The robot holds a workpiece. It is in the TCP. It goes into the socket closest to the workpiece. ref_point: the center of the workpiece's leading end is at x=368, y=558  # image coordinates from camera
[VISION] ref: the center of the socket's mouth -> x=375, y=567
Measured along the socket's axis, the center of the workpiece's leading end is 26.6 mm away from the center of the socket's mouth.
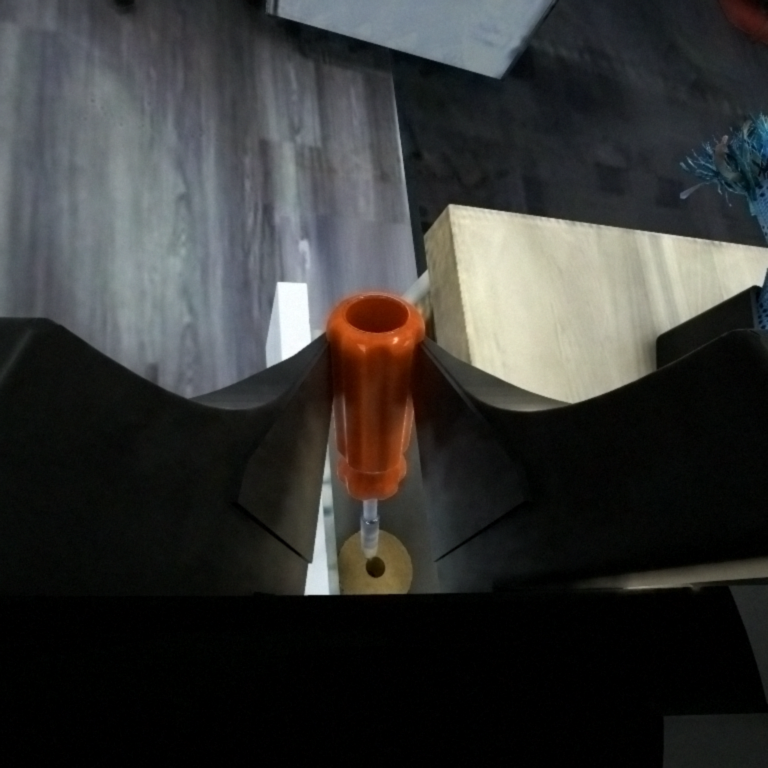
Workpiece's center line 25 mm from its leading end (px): x=369, y=542
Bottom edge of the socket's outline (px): x=375, y=577
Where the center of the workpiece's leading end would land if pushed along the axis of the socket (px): x=360, y=572
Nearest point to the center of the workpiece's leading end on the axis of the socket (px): x=384, y=552
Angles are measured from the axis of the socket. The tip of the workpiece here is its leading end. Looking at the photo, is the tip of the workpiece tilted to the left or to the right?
To the right.
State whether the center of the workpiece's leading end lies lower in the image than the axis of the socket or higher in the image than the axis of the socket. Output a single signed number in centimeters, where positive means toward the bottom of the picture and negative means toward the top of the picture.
0.4
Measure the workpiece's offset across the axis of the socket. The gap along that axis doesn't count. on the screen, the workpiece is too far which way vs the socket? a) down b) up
a
